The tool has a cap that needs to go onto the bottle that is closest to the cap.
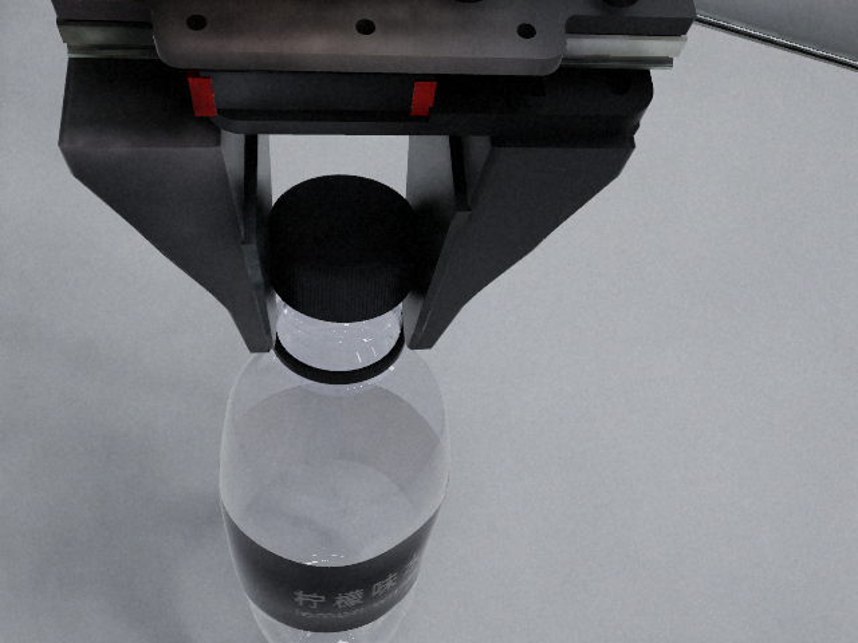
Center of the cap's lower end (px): (342, 270)
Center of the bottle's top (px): (340, 282)
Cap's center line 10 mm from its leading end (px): (343, 234)
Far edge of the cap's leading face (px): (343, 222)
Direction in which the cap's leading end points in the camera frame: [-0.09, 0.67, 0.73]
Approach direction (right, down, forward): [-0.09, 0.67, 0.73]
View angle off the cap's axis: 46°
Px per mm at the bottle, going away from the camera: 3.3
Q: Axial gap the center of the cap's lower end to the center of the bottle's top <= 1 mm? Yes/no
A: No
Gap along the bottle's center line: 5.4 mm
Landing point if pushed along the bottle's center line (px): (341, 288)
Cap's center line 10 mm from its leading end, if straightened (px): (343, 234)
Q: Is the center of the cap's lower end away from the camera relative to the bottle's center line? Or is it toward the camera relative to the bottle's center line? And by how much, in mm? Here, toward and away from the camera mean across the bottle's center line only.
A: Toward, 1.8 mm
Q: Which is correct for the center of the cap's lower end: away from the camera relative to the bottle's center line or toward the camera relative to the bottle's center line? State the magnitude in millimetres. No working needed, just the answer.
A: Toward, 1.8 mm
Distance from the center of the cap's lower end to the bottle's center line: 1.9 mm
